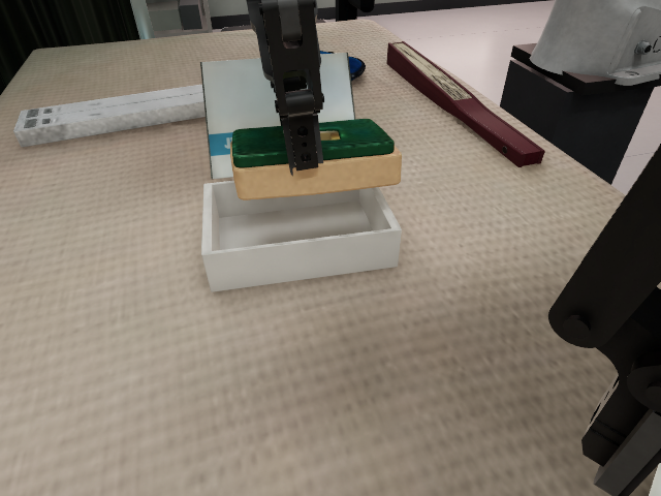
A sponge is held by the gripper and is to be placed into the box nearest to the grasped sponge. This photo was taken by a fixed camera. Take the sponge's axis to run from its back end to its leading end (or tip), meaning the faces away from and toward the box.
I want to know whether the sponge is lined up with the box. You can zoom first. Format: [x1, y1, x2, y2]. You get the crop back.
[160, 40, 490, 370]
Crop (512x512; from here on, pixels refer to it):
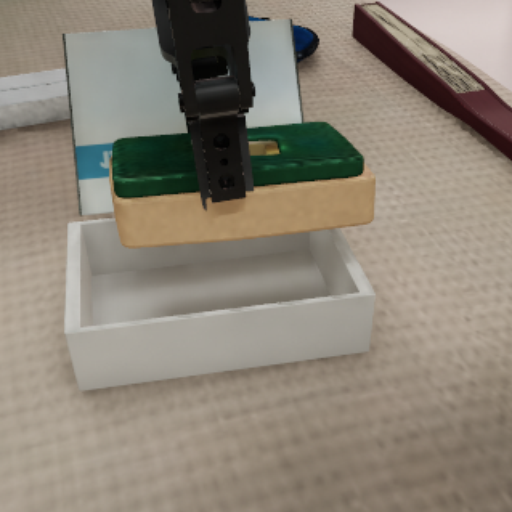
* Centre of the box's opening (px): [211, 254]
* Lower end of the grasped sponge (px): [238, 210]
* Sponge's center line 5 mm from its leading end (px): [237, 200]
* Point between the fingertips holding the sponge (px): [220, 176]
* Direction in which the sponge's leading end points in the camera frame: [0.04, 0.86, 0.51]
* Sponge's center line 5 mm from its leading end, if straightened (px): [237, 201]
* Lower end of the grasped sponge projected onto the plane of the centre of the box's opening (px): [239, 248]
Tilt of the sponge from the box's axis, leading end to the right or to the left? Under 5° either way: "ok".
ok
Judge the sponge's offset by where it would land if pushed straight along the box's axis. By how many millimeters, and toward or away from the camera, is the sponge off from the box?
4.0 mm away from the camera.
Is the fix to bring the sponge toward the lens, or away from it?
Toward the lens, 4.0 mm.
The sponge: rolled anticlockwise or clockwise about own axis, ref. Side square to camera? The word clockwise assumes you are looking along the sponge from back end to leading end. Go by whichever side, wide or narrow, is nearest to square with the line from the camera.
Anticlockwise
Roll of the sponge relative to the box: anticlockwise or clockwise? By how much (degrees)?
Clockwise, 1°
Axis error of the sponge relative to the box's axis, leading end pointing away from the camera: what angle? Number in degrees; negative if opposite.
-9
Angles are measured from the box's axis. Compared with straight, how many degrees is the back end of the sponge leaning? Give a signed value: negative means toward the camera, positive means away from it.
+9°
